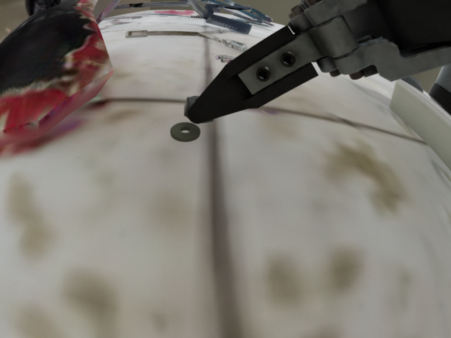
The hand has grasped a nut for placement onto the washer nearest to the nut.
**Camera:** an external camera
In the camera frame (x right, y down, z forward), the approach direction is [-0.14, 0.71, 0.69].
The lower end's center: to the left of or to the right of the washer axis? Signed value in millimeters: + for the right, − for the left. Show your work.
Lower end at (197, 115), washer at (185, 129)
Gap along the axis ≈ 6.9 mm
Pushed straight on, it lands at (196, 126)
Its miss has a component of 11.4 px to the right
Scale that way ≈ 1.88 px/mm
Offset = 11.4 / 1.88 = 6.1 mm
=> 6.1
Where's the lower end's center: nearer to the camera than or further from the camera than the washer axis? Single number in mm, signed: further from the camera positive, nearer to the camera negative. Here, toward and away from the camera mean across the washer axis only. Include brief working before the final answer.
Lower end at (197, 115), washer at (185, 129)
Gap along the axis ≈ 6.9 mm
Pushed straight on, it lands at (196, 126)
Its miss has a component of 3.6 px further from the camera
Scale that way ≈ 1.04 px/mm
Offset = 3.6 / 1.04 = 3.5 mm
=> 3.5
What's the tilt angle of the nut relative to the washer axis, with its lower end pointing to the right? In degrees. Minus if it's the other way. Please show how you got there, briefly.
Lower end at (197, 115)
10 mm back along its center line: (203, 99)
If it were straight, that would be at (199, 98)
The difference has a component of 4.1 px to the right
At about 2.02 px/mm, that's 4.1 / 2.02 = 2.0 mm
Its tail end leans asin(2.0 / 10) = 12° that way, so its lower end points to the left
=> -12
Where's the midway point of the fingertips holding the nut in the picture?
(194, 113)
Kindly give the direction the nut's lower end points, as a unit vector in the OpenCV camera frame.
[-0.34, 0.68, 0.65]
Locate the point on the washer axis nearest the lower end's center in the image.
(185, 118)
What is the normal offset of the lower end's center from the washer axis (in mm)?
7.0
